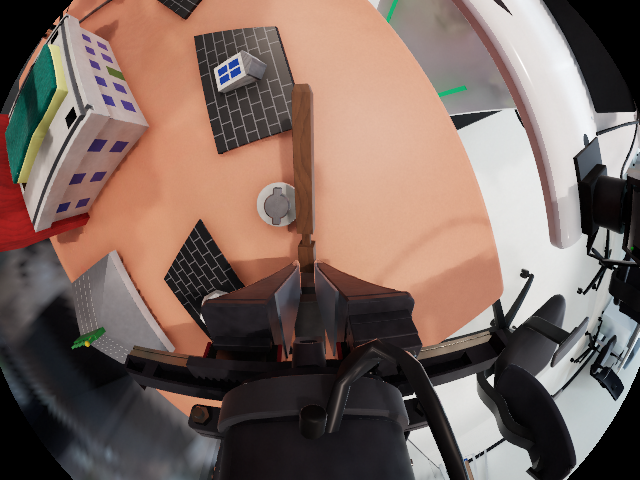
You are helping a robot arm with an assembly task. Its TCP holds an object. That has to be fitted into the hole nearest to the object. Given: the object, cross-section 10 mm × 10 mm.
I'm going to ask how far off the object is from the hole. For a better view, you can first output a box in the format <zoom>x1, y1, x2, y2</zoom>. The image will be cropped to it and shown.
<zoom>250, 220, 350, 320</zoom>
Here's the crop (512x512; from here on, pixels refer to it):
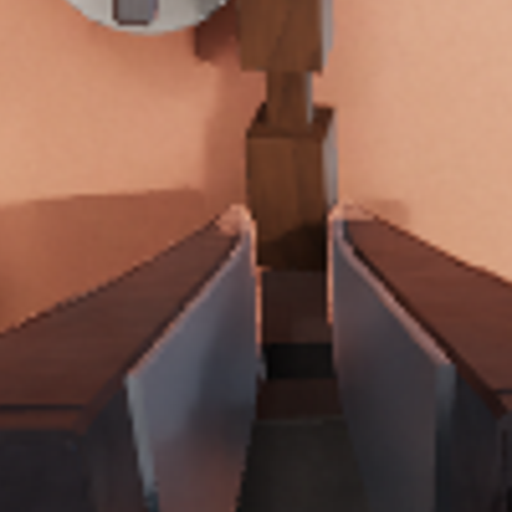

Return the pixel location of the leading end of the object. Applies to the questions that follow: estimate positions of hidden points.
x=296, y=250

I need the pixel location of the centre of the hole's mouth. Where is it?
x=302, y=360

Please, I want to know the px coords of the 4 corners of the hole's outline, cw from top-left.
x=263, y=344, x=341, y=340, x=343, y=377, x=260, y=381

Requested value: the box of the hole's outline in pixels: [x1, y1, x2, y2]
[260, 340, 343, 381]

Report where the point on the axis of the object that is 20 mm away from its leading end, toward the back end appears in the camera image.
x=290, y=118

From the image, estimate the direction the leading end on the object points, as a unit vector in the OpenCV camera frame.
[0.01, 0.88, 0.47]

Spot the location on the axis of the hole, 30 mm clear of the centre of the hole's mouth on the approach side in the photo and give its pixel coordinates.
x=290, y=149

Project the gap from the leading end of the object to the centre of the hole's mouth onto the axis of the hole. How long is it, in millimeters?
15 mm

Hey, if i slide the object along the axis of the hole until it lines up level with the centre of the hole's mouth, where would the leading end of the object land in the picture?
x=302, y=349

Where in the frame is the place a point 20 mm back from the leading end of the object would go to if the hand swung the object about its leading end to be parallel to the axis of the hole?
x=288, y=105

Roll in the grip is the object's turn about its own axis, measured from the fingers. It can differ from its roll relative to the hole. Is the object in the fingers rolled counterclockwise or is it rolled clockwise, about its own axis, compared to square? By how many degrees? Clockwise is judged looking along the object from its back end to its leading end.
Unclear from this view: somewhere between 20 degrees clockwise and 12 degrees counterclockwise. A closer look or another angle would help.

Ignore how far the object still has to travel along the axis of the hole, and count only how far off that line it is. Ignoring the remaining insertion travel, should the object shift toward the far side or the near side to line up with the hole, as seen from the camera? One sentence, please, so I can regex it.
It should shift toward the near side.

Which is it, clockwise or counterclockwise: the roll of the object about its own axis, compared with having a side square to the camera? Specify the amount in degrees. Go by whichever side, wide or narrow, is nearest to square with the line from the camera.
Hard to tell from this view: somewhere between 32 degrees clockwise and 0 degrees. A closer look or another angle would help.

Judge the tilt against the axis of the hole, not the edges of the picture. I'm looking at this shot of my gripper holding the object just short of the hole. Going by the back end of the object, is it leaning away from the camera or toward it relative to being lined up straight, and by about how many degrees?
Toward the camera, 13°

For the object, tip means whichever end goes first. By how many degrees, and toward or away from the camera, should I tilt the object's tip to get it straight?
13 degrees, toward the camera.

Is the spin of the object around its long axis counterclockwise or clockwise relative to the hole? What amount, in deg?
Unclear from this view: probably between 16 degrees clockwise and 16 degrees counterclockwise. A closer look or another angle would help.
